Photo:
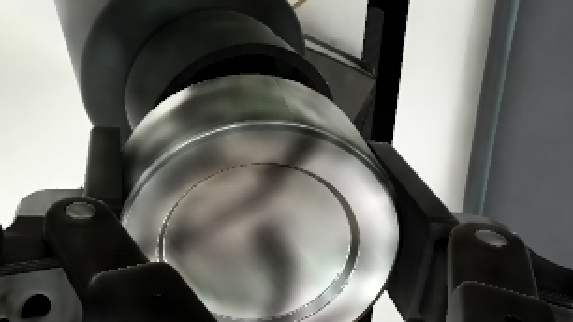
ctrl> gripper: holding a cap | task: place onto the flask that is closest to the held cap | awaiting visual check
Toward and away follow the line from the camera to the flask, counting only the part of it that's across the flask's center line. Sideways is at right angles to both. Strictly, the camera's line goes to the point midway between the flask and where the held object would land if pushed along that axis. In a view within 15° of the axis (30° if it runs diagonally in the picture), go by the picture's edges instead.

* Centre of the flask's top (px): (242,137)
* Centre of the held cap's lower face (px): (240,189)
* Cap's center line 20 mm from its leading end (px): (255,243)
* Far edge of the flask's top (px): (289,205)
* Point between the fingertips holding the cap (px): (232,162)
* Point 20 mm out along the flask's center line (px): (272,176)
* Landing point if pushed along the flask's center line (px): (217,154)
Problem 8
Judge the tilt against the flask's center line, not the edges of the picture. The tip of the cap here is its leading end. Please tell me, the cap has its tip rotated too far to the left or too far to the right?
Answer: Too far to the right.
